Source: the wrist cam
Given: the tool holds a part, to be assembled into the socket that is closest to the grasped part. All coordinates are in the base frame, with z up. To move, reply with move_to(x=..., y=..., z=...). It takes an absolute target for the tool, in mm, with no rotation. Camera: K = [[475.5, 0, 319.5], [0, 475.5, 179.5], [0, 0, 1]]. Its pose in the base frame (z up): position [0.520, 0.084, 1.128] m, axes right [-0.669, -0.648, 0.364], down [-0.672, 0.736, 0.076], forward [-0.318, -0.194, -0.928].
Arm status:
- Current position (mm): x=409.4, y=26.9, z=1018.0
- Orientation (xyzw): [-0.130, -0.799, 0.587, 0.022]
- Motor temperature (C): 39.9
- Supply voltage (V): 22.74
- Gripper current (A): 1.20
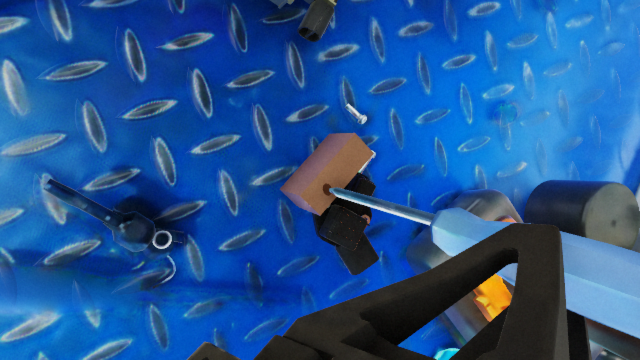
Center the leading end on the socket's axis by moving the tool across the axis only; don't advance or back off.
move_to(x=409.2, y=27.0, z=1018.0)

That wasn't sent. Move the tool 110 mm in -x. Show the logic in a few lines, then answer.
Now at x=409.4, y=26.9, z=1018.0
Move by x=-110.0, y=0.0, z=0.0
x: 409.4 - 110.0 = 299.4
y: 26.9 + 0.0 = 26.9
z: 1018.0 + 0.0 = 1018.0
Answer: move_to(x=299.4, y=26.9, z=1018.0)
